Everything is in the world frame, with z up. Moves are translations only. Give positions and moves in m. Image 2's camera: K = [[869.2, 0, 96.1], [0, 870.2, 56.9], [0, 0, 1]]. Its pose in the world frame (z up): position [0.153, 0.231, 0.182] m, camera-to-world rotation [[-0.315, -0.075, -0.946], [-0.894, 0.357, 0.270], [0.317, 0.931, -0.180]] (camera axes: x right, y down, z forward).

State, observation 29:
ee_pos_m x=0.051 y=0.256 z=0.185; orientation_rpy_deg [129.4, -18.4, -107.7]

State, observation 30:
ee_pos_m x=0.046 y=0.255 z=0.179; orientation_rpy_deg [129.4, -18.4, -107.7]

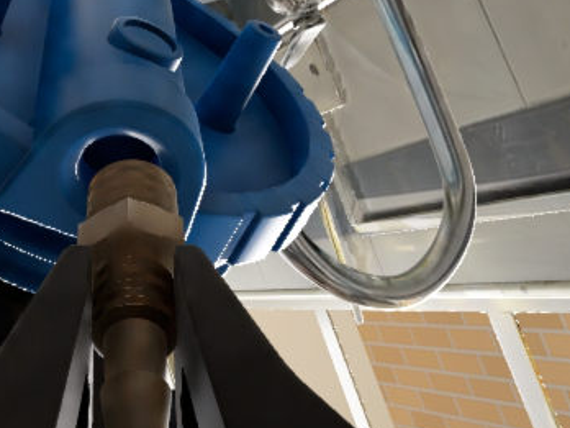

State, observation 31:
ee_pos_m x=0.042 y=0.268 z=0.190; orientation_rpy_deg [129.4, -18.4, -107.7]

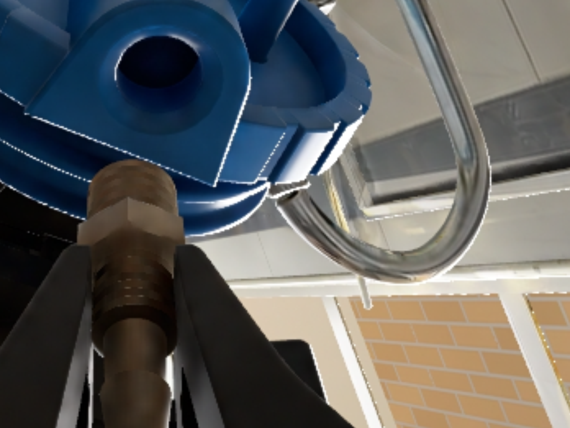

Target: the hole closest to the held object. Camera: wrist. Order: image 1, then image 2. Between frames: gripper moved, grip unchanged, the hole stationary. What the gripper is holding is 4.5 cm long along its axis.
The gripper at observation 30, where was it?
x=0.046 y=0.255 z=0.179
